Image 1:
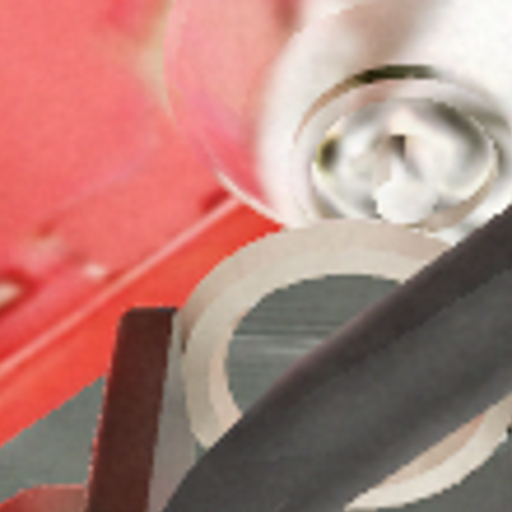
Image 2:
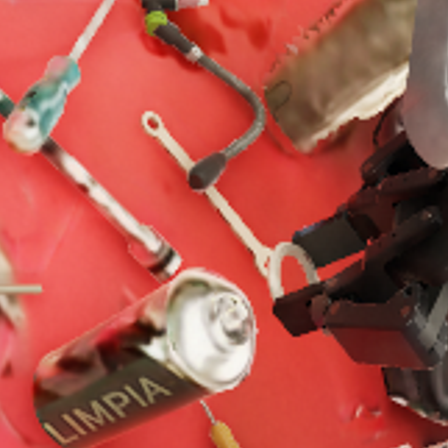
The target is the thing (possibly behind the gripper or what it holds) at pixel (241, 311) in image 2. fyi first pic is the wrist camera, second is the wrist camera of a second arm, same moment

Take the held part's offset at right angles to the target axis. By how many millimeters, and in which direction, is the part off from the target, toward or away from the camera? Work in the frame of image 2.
8.7 mm away from the camera
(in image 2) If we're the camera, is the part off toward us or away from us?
away from us
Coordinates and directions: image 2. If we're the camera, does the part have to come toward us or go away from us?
toward us
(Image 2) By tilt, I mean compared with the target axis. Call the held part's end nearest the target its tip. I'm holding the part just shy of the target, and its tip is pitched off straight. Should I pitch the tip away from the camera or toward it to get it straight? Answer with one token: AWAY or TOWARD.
AWAY
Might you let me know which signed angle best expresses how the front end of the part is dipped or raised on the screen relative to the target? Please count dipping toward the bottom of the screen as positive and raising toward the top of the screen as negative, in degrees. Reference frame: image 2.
-7°
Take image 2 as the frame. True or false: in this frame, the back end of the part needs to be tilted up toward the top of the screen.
True
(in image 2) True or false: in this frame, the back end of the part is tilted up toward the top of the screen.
False
